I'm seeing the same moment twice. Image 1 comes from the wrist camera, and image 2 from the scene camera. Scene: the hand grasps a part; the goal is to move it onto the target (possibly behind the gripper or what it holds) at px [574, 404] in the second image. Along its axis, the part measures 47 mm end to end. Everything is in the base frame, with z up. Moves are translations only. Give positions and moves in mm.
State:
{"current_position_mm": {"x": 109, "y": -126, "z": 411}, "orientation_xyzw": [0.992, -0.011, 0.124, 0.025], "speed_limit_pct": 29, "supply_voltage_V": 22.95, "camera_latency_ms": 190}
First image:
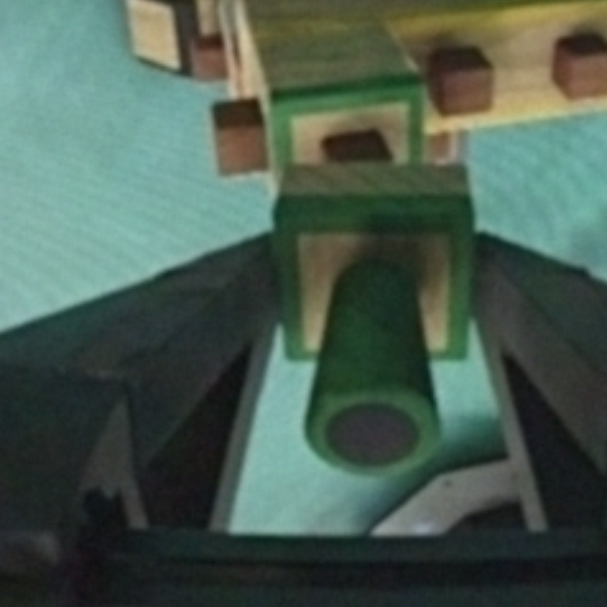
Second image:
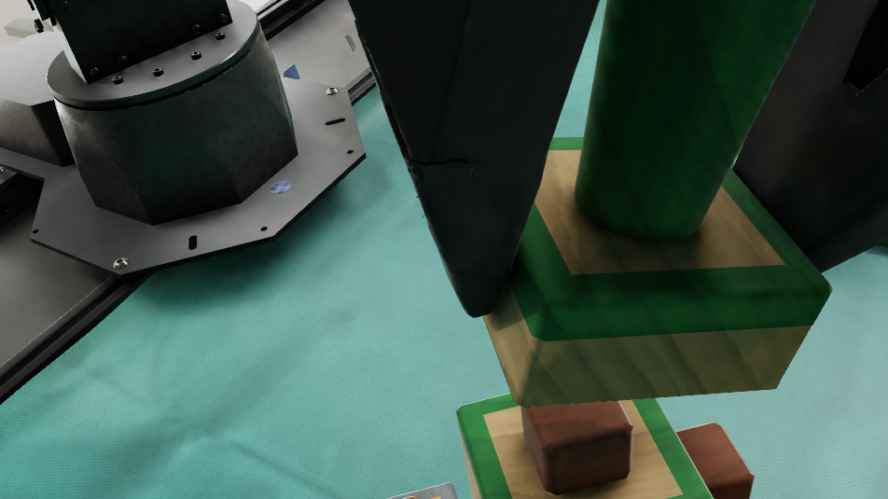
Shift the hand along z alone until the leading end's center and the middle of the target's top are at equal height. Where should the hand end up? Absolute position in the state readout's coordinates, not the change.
{"x": 109, "y": -126, "z": 390}

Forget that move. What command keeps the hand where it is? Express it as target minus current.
{"x": 0, "y": 0, "z": 0}
